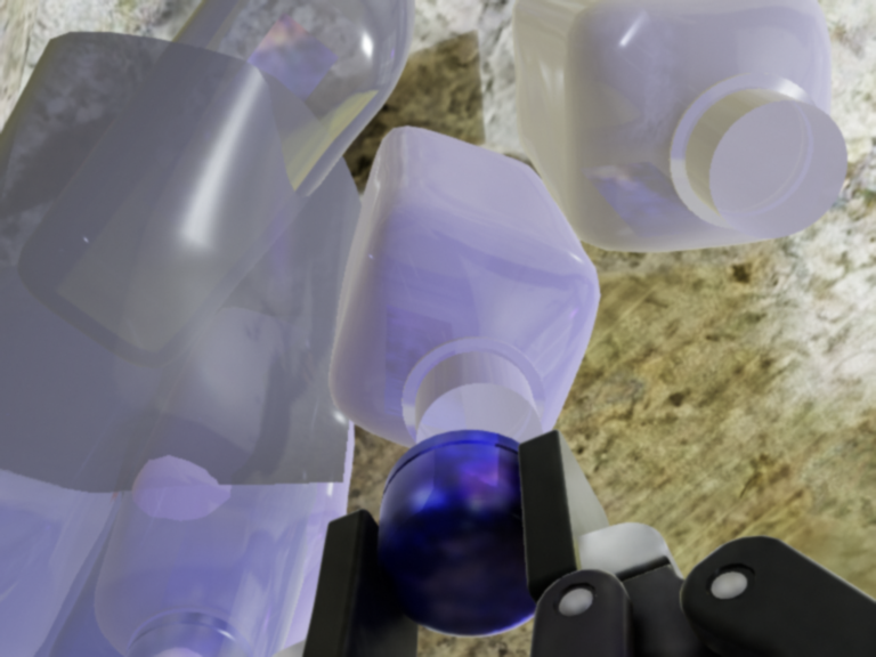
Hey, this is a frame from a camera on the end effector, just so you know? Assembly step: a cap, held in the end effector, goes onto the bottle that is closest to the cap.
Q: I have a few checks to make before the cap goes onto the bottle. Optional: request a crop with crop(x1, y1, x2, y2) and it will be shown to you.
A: crop(300, 280, 660, 640)
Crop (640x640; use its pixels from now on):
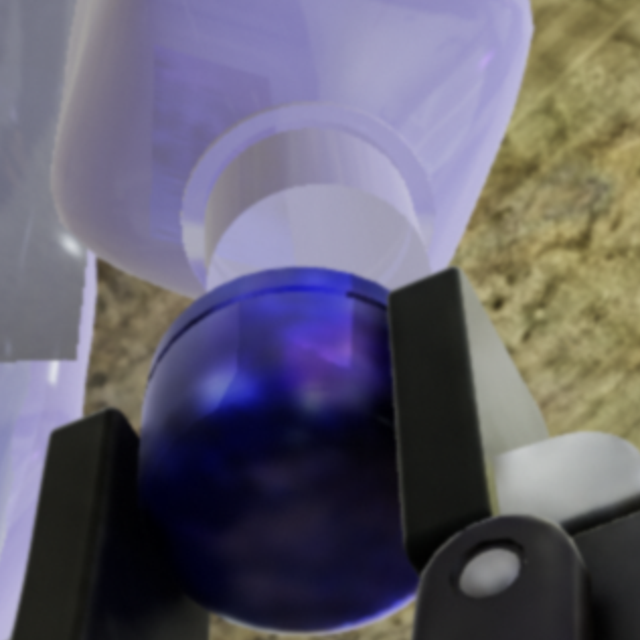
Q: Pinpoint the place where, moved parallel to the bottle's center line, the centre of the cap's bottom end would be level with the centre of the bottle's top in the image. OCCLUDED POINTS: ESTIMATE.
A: (284, 265)
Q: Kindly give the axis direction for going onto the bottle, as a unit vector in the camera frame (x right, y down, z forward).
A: [-0.03, -0.37, 0.93]
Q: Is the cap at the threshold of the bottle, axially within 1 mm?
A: No
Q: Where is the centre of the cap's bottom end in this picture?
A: (300, 396)
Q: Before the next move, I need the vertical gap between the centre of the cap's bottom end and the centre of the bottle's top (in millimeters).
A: 28.1 mm
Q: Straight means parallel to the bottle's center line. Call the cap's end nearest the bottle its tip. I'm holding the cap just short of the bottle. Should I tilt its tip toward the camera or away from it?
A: Away from the camera.
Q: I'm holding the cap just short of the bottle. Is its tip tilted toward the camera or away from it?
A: Toward the camera.
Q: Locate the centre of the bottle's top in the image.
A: (319, 286)
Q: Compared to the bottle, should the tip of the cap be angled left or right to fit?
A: Left.
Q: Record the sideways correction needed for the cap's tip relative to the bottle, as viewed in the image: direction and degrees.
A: Left, 4°
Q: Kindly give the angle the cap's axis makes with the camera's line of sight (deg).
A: 37°
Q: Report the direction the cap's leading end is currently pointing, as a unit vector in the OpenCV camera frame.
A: [0.02, -0.45, 0.89]
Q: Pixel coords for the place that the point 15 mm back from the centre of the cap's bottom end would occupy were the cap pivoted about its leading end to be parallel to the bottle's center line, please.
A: (311, 484)
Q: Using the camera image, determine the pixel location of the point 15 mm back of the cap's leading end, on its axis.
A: (301, 495)
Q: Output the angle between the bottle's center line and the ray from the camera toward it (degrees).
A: 28°
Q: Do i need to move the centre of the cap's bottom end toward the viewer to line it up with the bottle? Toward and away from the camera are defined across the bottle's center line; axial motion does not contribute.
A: No
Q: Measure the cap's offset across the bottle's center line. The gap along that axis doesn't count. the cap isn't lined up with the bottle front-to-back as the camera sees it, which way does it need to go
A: back, away from the camera
